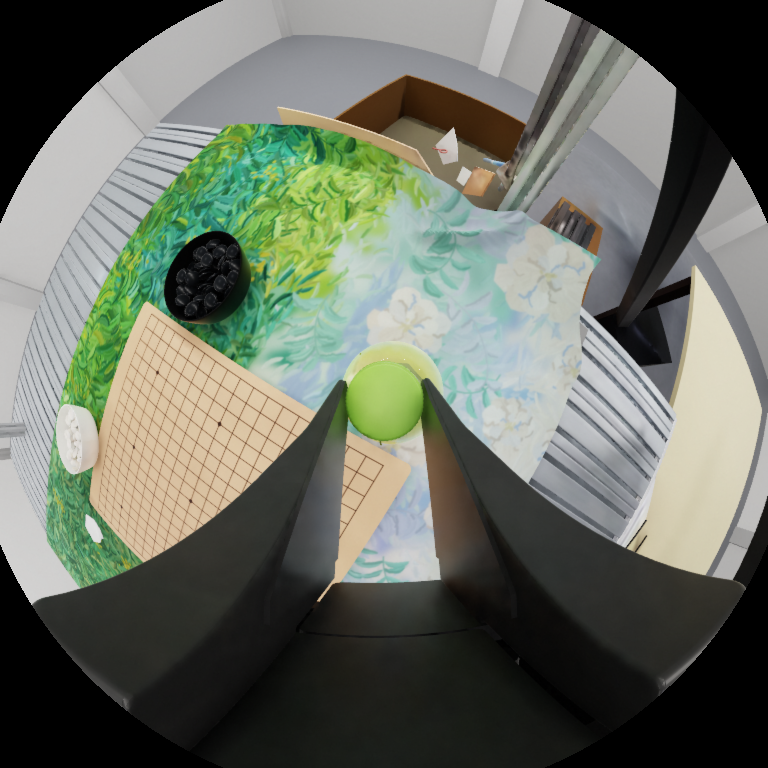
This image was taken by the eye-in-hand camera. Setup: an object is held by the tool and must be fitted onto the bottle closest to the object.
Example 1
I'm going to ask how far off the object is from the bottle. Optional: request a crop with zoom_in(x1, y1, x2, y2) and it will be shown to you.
zoom_in(300, 330, 450, 480)
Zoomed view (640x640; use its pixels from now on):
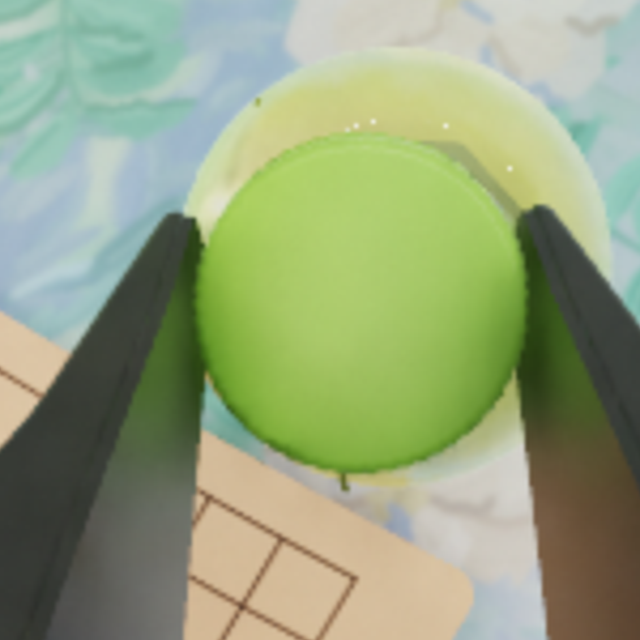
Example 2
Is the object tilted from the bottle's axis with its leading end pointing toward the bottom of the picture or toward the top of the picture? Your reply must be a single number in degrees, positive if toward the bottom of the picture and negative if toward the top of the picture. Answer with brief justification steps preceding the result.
Leading end at (360, 294)
10 mm back along its center line: (361, 302)
If it were straight, that would be at (360, 294)
The difference has a component of 7.7 px toward the bottom of the picture
At about 10.64 px/mm, that's 7.7 / 10.64 = 0.7 mm
Its rear end leans asin(0.7 / 10) = 4° that way, so its leading end points toward the top of the picture
Answer: -4
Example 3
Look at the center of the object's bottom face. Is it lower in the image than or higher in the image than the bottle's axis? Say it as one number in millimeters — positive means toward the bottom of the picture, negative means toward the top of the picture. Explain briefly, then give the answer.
Leading end at (360, 294), bottle at (408, 258)
Gap along the axis ≈ 2.7 mm
Pushed straight on, it lands at (360, 294)
Its miss has a component of 35.8 px toward the bottom of the picture
Scale that way ≈ 9.59 px/mm
Offset = 35.8 / 9.59 = 3.7 mm
Answer: 3.7
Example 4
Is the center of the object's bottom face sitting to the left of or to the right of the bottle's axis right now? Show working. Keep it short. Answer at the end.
Leading end at (360, 294), bottle at (408, 258)
Gap along the axis ≈ 2.7 mm
Pushed straight on, it lands at (360, 294)
Its miss has a component of 47.5 px to the left
Scale that way ≈ 9.59 px/mm
Offset = 47.5 / 9.59 = 5.0 mm
Answer: Left
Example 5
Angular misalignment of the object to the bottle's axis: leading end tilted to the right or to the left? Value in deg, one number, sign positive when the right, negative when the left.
0
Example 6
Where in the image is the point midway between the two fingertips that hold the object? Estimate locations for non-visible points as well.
(347, 231)
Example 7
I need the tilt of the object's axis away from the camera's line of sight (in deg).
4 deg
